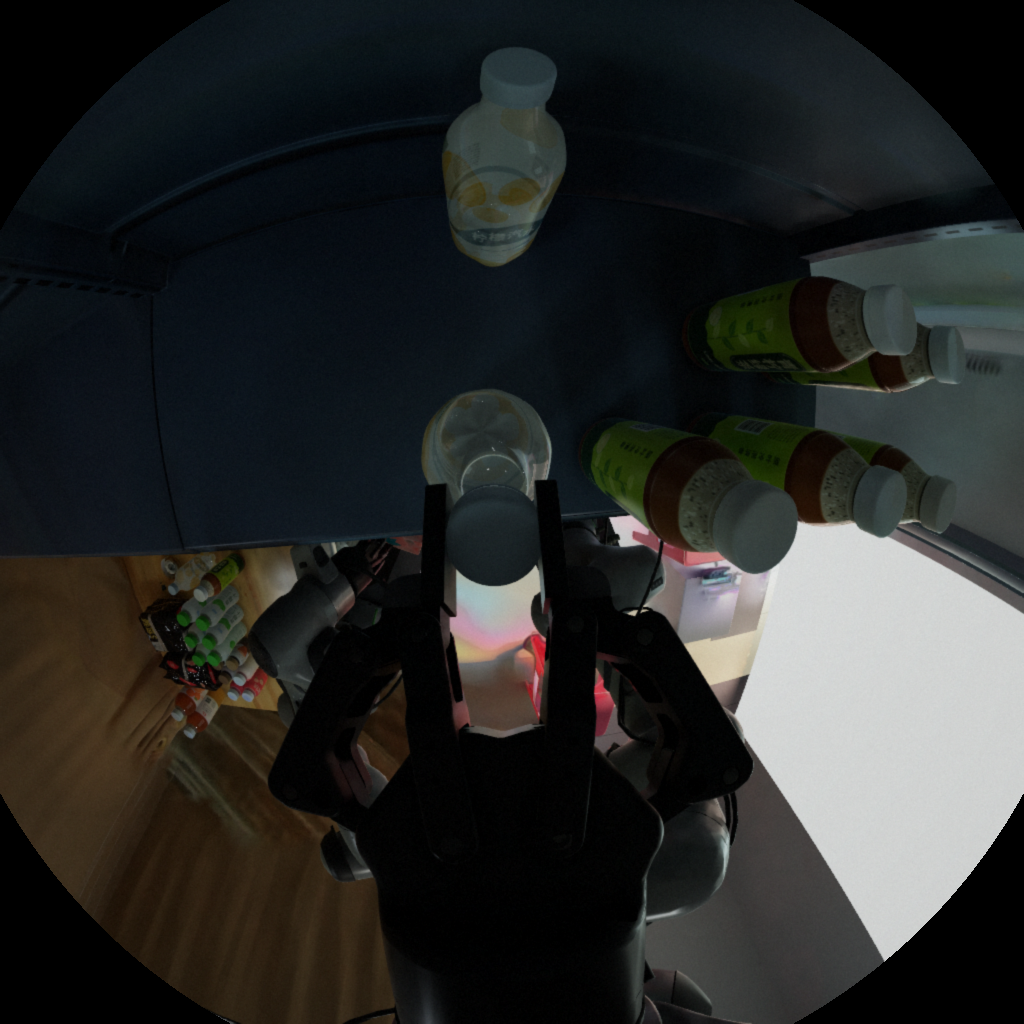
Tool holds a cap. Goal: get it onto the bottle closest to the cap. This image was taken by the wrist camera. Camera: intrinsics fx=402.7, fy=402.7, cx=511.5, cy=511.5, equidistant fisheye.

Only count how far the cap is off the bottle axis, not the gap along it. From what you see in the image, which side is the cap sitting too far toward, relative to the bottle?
The left

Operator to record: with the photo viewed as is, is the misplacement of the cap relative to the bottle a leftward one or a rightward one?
Leftward

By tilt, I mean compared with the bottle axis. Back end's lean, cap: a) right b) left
b

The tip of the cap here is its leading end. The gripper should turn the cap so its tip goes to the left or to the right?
So the tip goes to the left.

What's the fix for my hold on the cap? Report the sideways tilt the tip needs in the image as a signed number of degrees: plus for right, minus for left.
-3.1°

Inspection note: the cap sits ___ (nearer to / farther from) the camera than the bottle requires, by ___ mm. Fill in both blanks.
Farther from, 11 mm

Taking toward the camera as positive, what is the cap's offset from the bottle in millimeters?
-11 mm
